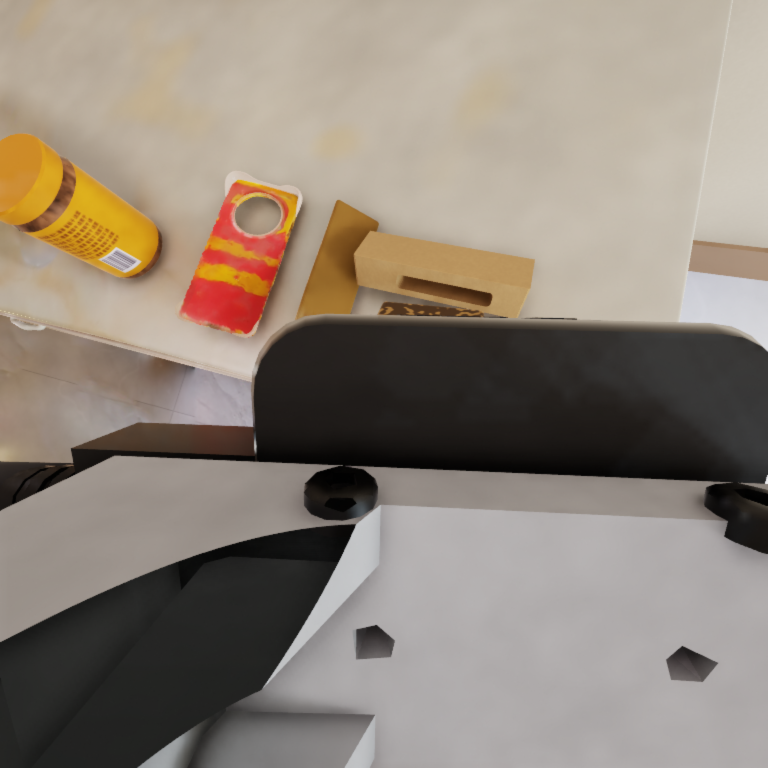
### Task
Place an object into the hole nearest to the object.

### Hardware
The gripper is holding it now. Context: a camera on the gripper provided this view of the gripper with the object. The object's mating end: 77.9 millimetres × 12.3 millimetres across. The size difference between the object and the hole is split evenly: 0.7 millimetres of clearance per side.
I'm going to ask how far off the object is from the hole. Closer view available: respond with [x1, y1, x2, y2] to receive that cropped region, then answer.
[350, 210, 550, 410]
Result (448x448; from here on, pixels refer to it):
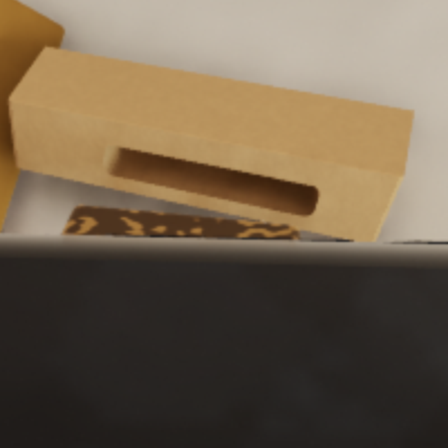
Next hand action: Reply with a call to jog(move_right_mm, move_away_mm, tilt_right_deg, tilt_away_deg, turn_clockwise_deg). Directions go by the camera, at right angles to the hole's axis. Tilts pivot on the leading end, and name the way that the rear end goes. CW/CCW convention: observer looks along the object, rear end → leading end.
jog(1.7, -0.1, -4, 12, 4)
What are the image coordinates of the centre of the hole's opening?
(207, 180)
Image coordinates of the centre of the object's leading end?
(183, 226)
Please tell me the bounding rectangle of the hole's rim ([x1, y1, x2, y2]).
[103, 143, 322, 218]
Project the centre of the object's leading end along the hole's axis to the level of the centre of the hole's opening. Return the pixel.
(202, 179)
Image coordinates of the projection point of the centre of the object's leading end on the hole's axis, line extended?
(188, 227)
